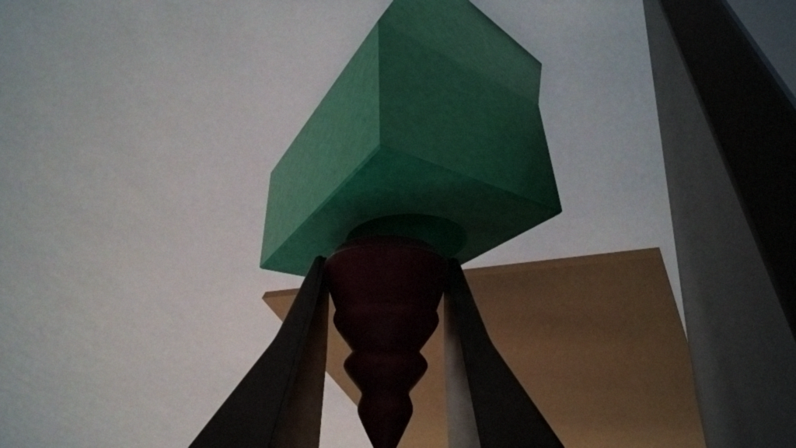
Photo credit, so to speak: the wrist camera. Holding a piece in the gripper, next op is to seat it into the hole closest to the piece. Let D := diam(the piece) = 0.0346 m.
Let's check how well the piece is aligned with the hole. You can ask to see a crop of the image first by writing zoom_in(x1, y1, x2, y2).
zoom_in(230, 108, 570, 448)
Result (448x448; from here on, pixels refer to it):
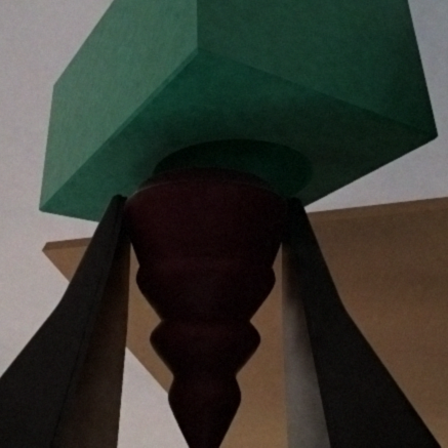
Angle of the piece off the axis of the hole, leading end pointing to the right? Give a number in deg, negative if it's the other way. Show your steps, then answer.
Leading end at [206, 187]
30 mm back along its center line: [205, 334]
If it were straight, that would be at [209, 332]
The difference has a component of 4.8 px to the left
At about 5.23 px/mm, that's 4.8 / 5.23 = 0.9 mm
Its rear end leans asin(0.9 / 30) = 2° that way, so its leading end points to the right
=> 2
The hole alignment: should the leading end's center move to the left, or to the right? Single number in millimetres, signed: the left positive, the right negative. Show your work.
Leading end at [206, 187], hole at [232, 178]
Gap along the axis ≈ 4.0 mm
Pushed straight in, it lands at [206, 171]
Its miss has a component of 26.1 px to the left
Scale that way ≈ 4.57 px/mm
Offset = 26.1 / 4.57 = 5.7 mm
=> -5.7
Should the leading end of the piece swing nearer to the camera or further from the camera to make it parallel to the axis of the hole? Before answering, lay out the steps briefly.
If it were straight, the piece would be seen about 66° from end-on
It's seen about 70° from end-on
Its rear end leans 70 - 66 = 4° further from the camera, so its leading end points nearer to the camera
=> further
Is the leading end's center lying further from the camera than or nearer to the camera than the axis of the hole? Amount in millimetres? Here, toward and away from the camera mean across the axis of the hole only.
4.0 mm nearer
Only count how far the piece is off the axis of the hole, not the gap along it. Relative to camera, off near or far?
Near
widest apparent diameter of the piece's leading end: 138 px
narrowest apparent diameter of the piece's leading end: 49 px
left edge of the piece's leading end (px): [138, 188]
